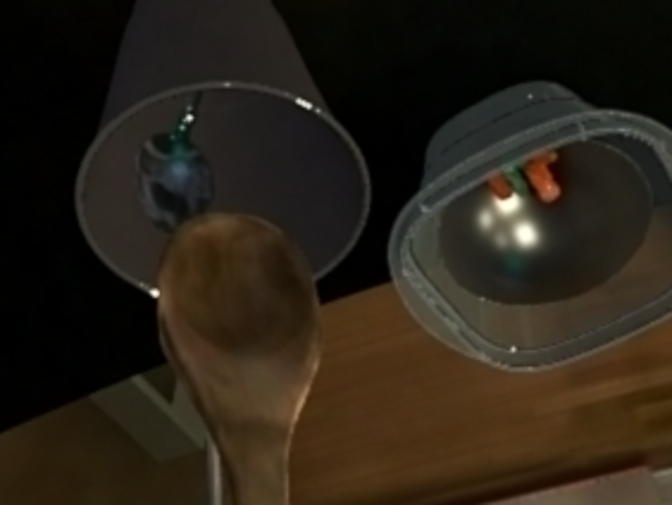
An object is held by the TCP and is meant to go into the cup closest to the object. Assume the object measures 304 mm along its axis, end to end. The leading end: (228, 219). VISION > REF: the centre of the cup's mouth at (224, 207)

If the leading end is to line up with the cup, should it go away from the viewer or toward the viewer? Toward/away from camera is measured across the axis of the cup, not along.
Away
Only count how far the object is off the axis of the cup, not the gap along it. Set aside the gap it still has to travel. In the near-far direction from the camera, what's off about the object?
It's too near the camera.
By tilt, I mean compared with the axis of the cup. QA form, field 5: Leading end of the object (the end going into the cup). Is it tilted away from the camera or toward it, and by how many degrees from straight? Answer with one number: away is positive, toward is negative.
2°
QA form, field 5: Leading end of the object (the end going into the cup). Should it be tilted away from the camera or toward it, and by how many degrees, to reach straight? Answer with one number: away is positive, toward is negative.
-2°
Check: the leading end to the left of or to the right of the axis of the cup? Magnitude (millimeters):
Right, 1 mm
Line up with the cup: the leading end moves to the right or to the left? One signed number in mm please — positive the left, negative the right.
+1
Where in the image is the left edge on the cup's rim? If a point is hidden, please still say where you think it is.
(82, 222)
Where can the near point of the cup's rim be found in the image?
(211, 89)
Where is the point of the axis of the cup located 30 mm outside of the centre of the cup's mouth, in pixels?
(229, 265)
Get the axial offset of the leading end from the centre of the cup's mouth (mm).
12 mm
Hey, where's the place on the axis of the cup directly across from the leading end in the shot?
(226, 230)
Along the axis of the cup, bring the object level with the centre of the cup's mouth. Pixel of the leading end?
(226, 197)
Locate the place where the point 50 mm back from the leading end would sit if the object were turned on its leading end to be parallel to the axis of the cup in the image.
(239, 330)
